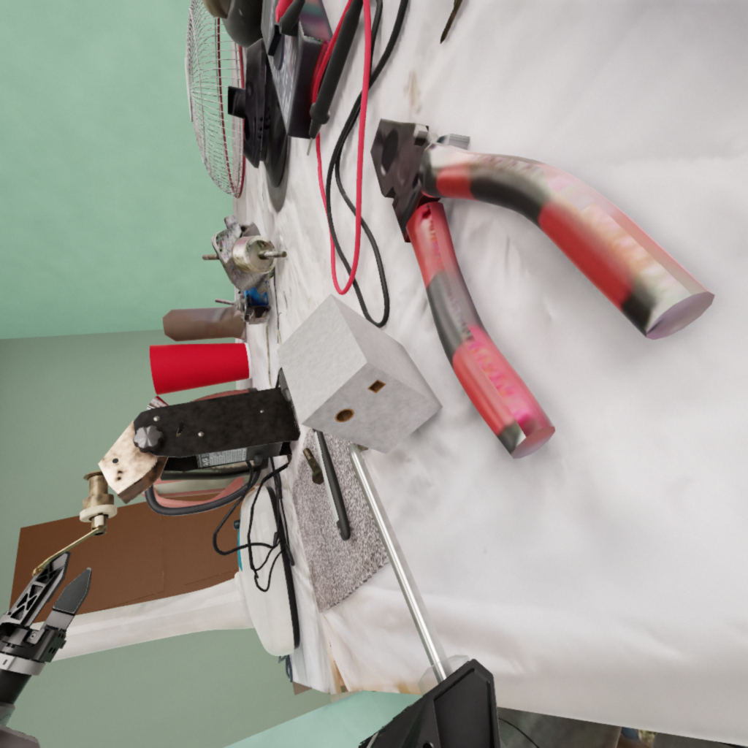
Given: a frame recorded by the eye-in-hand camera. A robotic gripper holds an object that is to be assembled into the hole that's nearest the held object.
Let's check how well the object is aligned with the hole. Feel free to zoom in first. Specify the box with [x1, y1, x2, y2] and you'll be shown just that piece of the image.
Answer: [290, 380, 440, 530]
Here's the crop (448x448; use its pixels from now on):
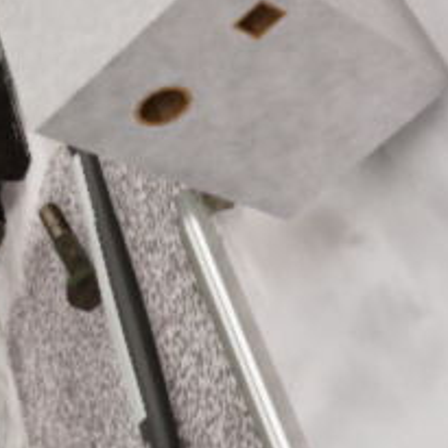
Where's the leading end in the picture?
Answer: (183, 196)
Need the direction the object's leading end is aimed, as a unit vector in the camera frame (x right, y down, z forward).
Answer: [-0.36, -0.66, 0.66]
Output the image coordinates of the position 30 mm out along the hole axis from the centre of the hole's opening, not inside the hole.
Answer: (237, 280)
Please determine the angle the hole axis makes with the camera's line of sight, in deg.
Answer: 54°
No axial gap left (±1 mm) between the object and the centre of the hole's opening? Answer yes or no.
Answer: no
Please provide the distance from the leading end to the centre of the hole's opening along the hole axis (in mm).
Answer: 17 mm
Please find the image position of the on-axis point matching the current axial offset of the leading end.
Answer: (203, 201)
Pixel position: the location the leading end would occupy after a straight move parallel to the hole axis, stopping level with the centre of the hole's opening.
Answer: (143, 100)
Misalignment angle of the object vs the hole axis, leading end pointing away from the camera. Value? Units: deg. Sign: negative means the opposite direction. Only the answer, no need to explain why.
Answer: 1
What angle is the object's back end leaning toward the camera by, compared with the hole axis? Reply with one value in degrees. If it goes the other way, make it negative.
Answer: 1
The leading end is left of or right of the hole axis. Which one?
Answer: left
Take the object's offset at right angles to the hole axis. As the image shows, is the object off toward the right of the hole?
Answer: No
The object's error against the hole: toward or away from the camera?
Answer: Toward
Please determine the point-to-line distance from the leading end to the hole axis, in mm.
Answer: 4 mm
